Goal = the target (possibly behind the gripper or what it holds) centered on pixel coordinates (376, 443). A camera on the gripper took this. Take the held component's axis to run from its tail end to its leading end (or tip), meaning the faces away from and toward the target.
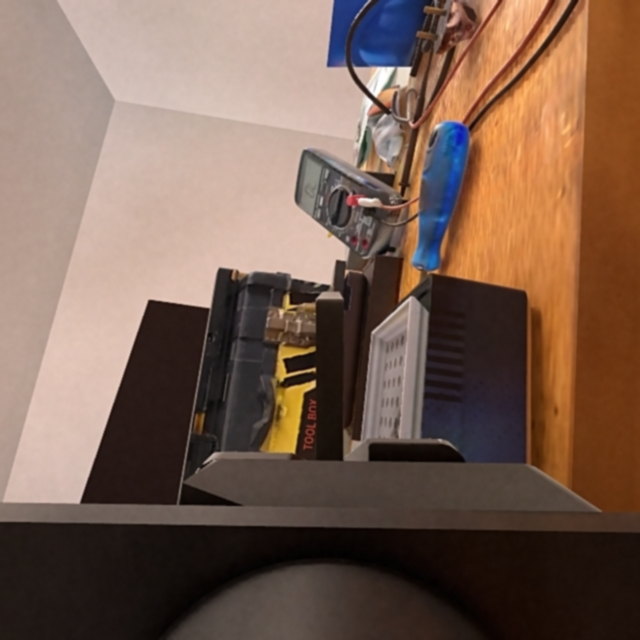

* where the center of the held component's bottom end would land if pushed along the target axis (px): (377, 443)
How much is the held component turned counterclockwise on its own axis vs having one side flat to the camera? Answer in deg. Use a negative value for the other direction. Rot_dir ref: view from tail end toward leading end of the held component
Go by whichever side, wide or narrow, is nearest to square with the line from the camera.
-23
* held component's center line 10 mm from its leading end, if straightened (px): (320, 435)
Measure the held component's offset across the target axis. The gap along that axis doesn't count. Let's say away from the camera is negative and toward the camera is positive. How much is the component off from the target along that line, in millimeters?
+4 mm
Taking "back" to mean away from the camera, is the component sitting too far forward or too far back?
too far forward
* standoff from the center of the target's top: 18 mm
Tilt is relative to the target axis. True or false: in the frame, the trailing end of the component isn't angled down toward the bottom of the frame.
False
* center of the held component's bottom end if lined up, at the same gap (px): (339, 438)
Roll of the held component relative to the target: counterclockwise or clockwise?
clockwise
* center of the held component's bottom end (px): (340, 438)
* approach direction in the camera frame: [0.99, 0.14, 0.05]
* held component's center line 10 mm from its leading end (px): (319, 438)
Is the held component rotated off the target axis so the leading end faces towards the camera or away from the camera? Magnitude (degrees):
7° towards
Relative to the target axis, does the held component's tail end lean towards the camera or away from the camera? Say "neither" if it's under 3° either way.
away
